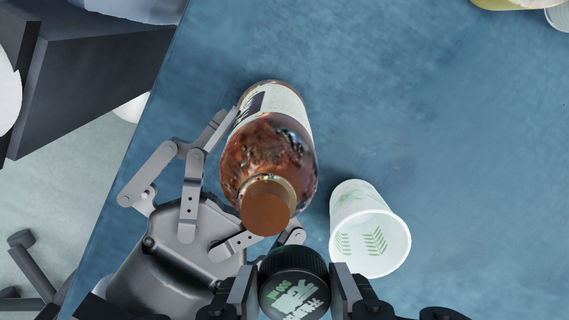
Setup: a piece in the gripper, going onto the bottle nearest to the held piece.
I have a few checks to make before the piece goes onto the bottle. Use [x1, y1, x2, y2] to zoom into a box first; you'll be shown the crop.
[220, 130, 380, 290]
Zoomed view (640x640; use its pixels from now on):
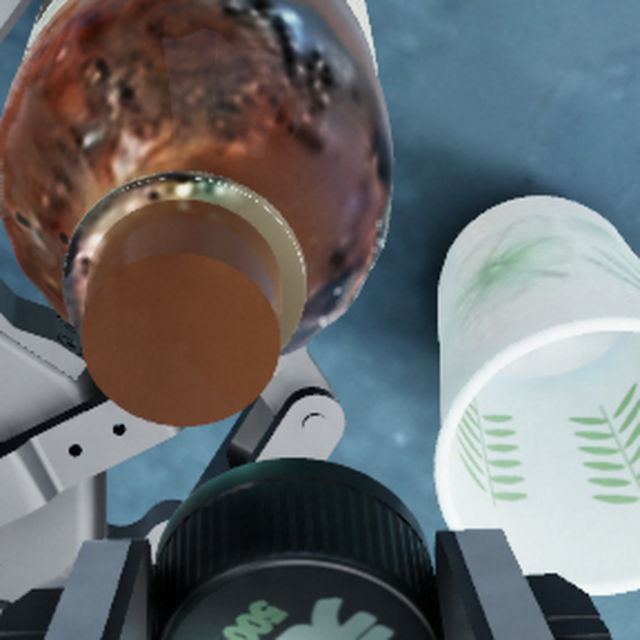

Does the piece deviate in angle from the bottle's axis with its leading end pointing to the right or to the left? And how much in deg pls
1 degree left

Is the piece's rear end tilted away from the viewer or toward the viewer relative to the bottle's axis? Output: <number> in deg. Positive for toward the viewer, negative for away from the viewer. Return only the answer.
1

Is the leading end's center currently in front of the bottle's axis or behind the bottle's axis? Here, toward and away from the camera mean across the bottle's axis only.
Behind

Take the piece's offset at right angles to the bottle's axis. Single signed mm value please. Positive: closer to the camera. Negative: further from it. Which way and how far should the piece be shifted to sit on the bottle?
12.4

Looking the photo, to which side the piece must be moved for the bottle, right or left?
Left

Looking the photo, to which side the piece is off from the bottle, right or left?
Right

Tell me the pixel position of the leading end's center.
(292, 572)

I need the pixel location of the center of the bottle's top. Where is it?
(180, 342)

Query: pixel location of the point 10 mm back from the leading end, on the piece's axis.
(294, 635)

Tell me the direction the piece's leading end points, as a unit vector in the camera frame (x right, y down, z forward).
[0.01, -0.36, 0.93]

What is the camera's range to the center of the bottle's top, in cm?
18.1 cm

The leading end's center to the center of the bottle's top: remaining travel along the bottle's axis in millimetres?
26.8 mm

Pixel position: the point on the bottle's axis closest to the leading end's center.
(162, 471)

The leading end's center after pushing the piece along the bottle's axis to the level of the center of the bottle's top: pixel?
(292, 433)
